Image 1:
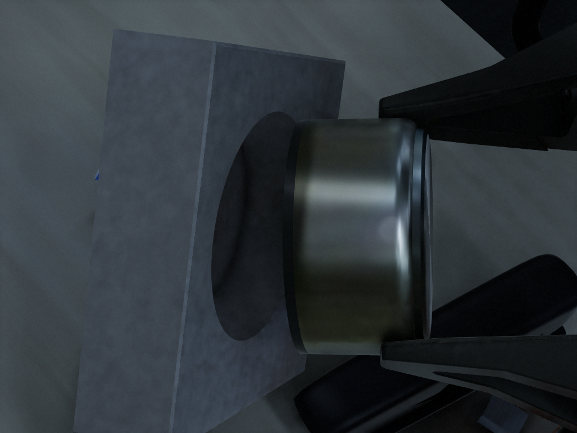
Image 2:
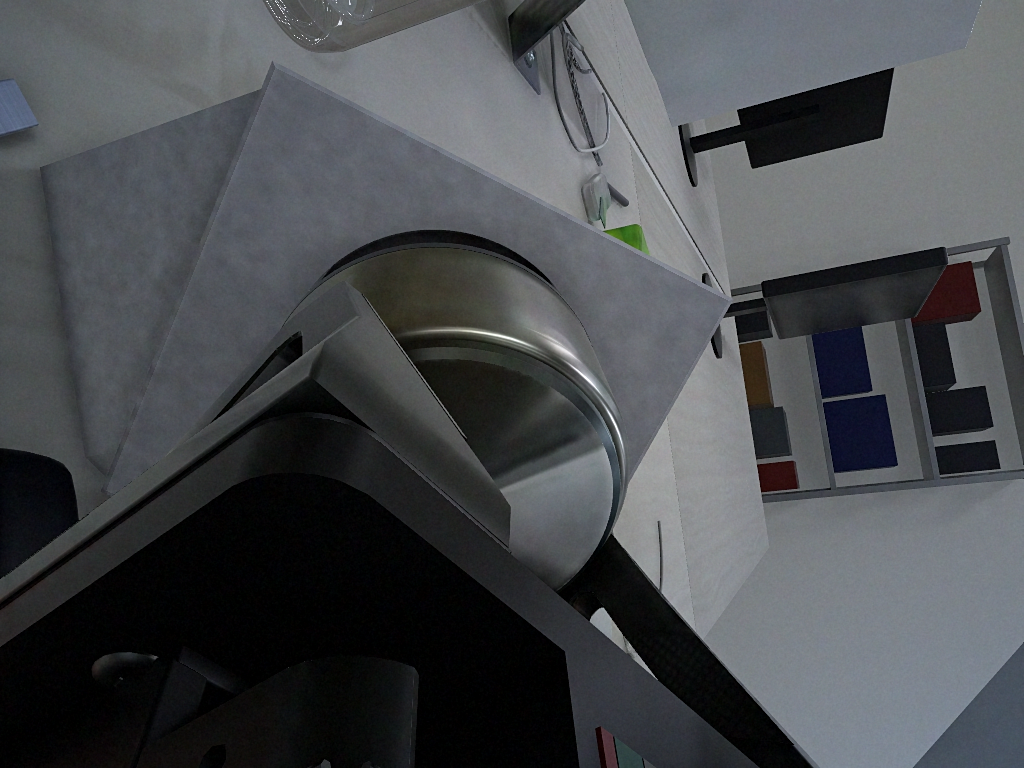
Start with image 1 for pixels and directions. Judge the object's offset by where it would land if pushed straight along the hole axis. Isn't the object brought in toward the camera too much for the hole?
Yes

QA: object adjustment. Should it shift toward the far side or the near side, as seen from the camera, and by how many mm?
Far side, 1 mm

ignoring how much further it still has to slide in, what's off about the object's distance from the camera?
it's too close

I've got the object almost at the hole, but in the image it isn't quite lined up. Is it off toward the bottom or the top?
bottom

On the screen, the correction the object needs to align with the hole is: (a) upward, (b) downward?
(a) upward

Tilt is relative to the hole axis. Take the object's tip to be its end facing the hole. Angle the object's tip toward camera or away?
away

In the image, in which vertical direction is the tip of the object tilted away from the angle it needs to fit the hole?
Down
